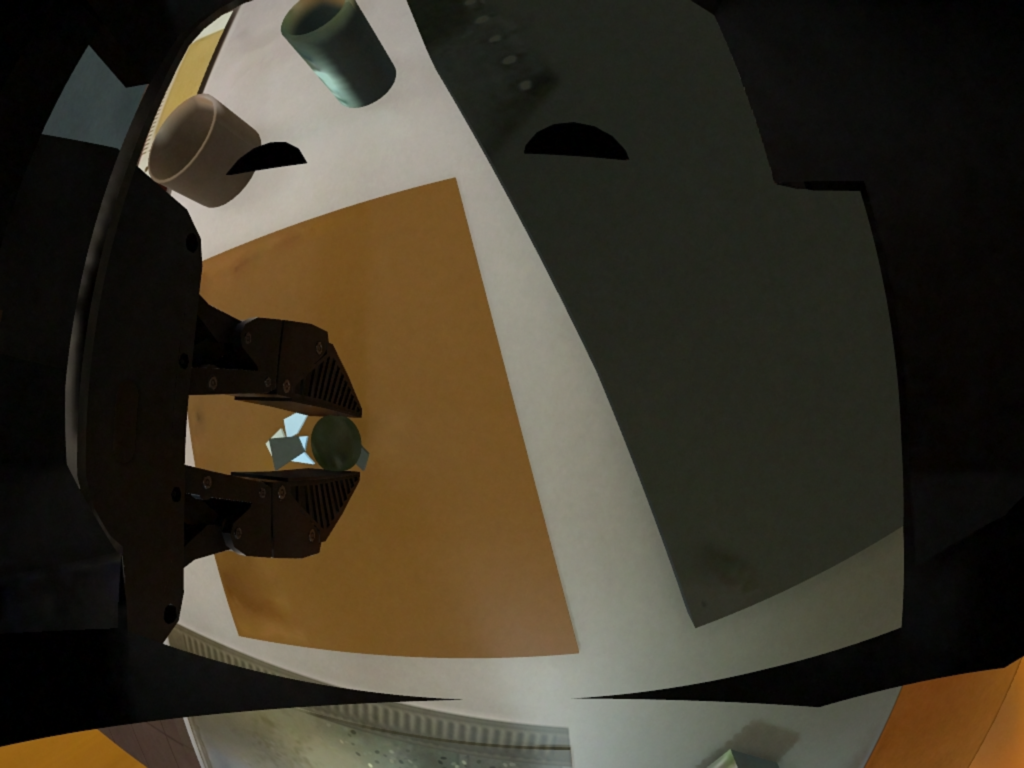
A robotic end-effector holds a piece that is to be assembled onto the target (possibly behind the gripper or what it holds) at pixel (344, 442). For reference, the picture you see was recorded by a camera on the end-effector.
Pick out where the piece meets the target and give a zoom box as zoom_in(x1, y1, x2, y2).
zoom_in(290, 380, 410, 500)
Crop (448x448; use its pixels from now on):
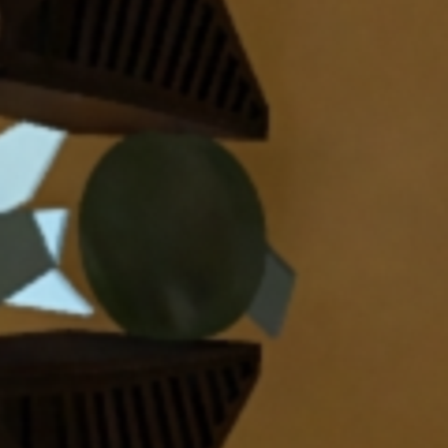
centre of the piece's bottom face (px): (186,234)
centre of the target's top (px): (202,232)
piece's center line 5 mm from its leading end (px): (161,238)
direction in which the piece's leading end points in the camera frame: [0.30, 0.03, 0.95]
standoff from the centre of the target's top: 5 mm
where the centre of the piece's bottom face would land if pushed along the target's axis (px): (205,231)
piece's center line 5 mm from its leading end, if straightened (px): (167,238)

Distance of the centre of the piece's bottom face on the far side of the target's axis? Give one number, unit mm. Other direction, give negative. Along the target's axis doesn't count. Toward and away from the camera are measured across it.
0

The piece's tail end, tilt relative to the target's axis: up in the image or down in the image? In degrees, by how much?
up, 2 deg

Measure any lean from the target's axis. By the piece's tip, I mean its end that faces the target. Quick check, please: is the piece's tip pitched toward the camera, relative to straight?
Yes
